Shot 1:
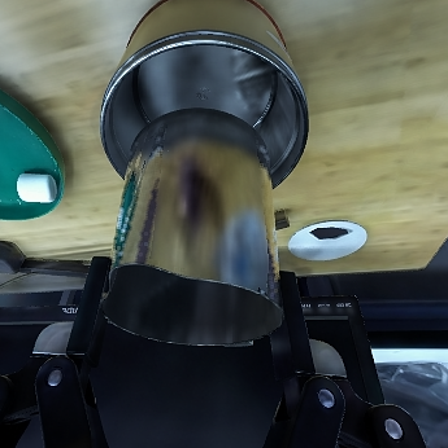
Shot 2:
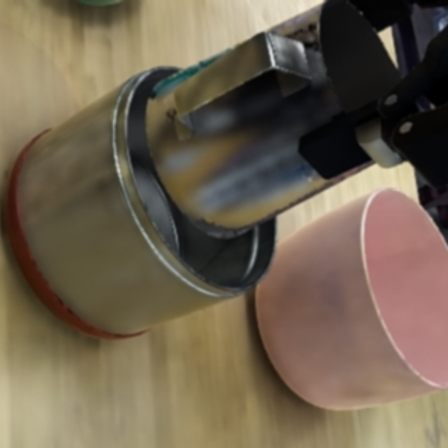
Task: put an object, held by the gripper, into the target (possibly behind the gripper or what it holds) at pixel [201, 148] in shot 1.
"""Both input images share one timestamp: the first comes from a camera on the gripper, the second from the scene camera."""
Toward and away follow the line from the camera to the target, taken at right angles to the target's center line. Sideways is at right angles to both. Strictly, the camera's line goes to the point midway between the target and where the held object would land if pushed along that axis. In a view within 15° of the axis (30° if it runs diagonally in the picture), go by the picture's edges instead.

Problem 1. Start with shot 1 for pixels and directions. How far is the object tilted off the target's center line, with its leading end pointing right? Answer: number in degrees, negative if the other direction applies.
0
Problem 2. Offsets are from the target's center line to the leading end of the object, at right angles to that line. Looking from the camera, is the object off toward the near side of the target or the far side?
Far side
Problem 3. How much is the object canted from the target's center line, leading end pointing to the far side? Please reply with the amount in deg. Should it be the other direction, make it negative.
1
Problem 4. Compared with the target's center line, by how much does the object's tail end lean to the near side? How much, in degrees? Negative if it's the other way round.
1
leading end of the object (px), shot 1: (198, 169)
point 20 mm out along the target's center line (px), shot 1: (200, 172)
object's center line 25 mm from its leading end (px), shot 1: (196, 201)
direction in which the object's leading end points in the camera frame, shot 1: [0.07, -0.75, 0.65]
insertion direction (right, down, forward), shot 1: [0.07, -0.76, 0.64]
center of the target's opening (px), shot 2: (206, 177)
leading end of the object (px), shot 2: (201, 158)
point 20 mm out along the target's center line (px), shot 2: (240, 161)
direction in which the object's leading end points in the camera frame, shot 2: [-0.71, 0.24, 0.66]
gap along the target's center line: 6 mm
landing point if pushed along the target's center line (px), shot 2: (192, 163)
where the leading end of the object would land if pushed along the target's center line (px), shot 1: (198, 162)
